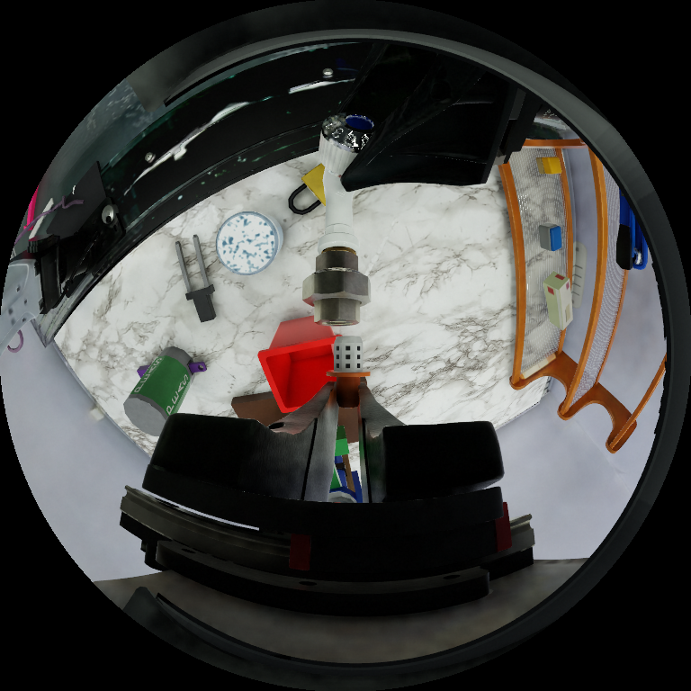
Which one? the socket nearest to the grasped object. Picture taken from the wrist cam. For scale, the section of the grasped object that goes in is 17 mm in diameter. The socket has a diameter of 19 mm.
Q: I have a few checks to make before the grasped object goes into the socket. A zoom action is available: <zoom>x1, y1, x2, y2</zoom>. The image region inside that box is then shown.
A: <zoom>280, 290, 410, 420</zoom>
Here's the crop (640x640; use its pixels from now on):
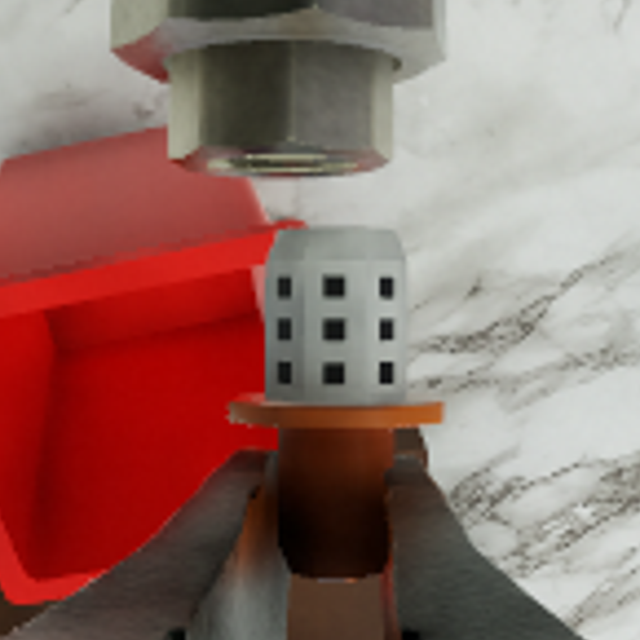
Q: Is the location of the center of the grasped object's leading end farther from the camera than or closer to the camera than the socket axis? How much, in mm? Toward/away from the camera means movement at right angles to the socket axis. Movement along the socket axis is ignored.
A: Can't tell exactly from this view: probably between 2.0 mm closer and 15.0 mm farther. I'd look again from closer, or from another side.
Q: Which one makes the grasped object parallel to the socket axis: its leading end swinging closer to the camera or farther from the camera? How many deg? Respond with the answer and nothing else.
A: 0°
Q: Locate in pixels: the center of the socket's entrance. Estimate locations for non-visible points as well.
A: (282, 166)
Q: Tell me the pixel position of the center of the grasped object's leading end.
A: (337, 230)
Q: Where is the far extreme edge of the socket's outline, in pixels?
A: (284, 176)
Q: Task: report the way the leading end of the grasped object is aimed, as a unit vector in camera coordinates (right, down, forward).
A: [0.00, -1.00, 0.03]
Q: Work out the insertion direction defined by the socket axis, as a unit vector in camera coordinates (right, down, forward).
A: [0.00, -1.00, 0.04]
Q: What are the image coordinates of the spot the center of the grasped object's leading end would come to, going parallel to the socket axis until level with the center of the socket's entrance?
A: (337, 166)
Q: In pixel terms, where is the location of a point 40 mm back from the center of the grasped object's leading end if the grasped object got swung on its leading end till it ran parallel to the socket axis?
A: (339, 555)
